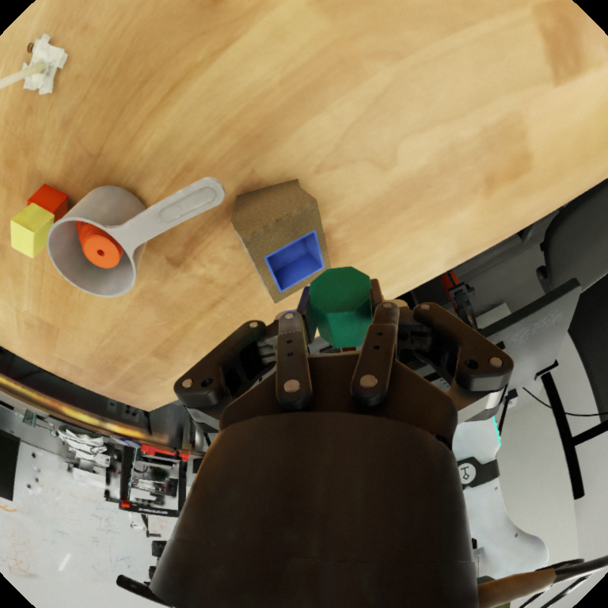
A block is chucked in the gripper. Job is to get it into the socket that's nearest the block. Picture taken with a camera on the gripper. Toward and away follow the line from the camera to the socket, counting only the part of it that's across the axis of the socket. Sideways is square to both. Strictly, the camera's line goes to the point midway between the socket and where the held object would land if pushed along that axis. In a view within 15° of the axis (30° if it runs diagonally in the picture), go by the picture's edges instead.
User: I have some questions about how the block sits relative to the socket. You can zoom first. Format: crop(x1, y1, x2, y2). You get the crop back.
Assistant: crop(220, 200, 380, 360)
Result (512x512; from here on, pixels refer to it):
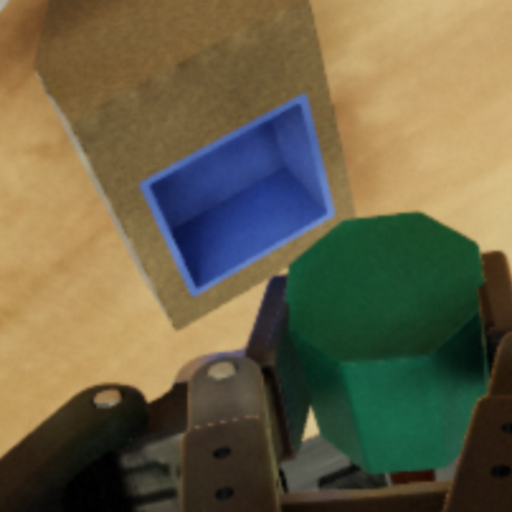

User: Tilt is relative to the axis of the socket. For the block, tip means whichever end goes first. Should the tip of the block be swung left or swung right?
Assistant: It should be swung right.

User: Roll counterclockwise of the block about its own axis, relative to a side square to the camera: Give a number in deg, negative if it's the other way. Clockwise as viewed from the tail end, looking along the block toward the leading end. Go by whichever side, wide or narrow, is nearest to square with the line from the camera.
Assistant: -27

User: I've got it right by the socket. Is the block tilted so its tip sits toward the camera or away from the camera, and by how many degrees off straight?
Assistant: Tip away from the camera, 2°

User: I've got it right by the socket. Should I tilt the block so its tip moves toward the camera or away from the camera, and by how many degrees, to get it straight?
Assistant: Tip toward the camera, 2°

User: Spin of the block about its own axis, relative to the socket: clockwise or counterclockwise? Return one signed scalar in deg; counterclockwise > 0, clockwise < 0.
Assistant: -3

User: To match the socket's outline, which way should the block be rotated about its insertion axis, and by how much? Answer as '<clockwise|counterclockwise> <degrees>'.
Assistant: counterclockwise 3
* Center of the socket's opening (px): [245, 200]
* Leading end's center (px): [332, 302]
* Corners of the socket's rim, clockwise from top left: [149, 185], [300, 102], [327, 213], [196, 289]
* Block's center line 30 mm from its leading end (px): [437, 371]
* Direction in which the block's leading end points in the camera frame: [-0.64, -0.47, 0.61]
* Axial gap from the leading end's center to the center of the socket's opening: 0.038 m
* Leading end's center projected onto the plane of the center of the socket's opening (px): [249, 201]
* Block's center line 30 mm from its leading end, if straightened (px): [411, 401]
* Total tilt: 15 deg
